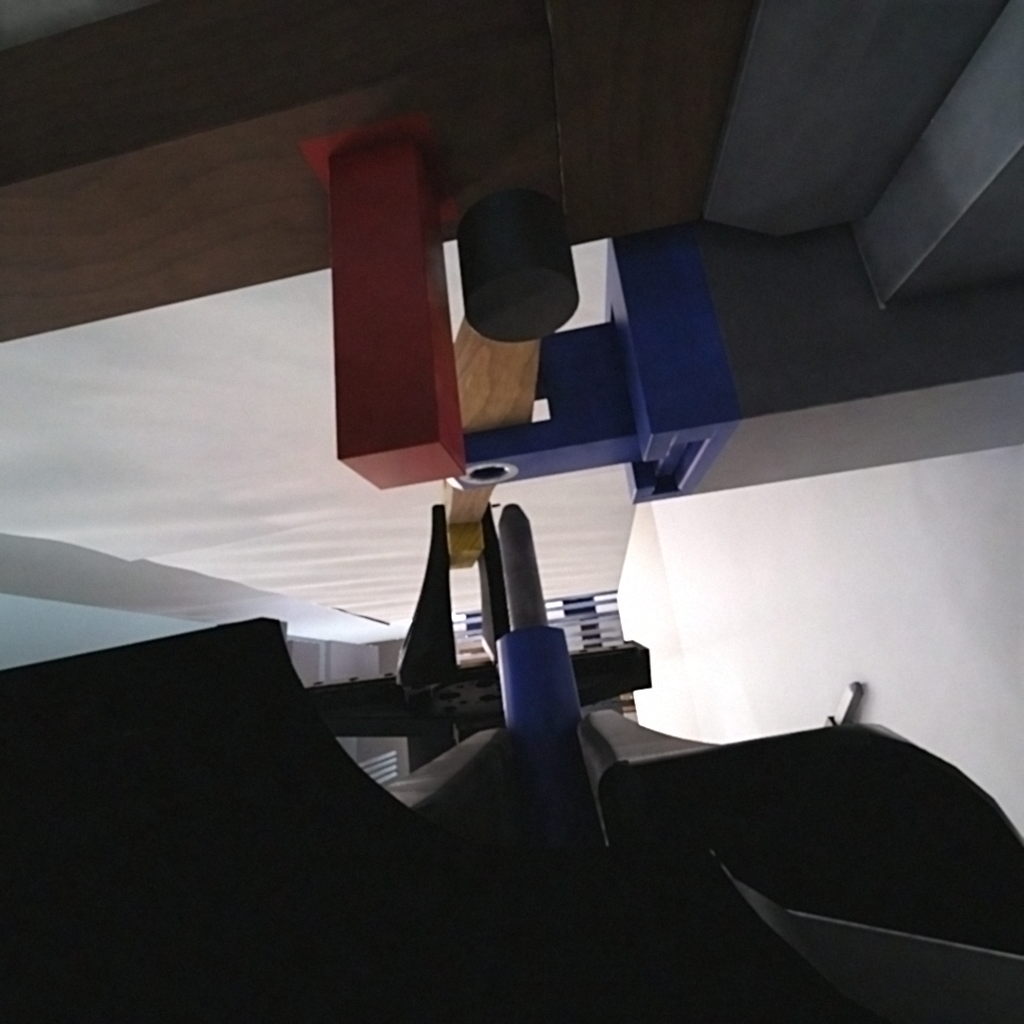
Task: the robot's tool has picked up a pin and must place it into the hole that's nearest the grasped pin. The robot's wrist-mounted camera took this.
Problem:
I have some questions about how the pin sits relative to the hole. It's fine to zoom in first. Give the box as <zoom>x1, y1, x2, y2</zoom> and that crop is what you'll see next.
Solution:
<zoom>380, 440, 590, 650</zoom>
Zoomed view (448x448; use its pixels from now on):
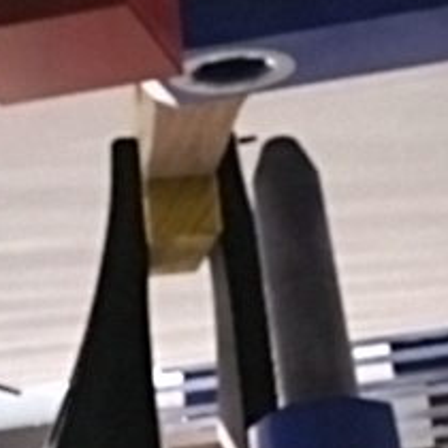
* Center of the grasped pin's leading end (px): (279, 144)
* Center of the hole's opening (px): (231, 72)
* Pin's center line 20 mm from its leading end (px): (304, 296)
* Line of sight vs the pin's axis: 54°
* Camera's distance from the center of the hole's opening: 12.9 cm
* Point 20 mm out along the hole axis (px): (253, 236)
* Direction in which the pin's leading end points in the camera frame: [-0.13, -0.81, 0.58]
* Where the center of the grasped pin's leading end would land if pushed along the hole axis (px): (268, 64)

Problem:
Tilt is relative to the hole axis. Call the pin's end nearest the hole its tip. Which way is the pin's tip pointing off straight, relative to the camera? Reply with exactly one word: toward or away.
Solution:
away

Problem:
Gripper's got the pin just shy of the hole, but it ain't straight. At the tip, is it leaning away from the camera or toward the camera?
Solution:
Away
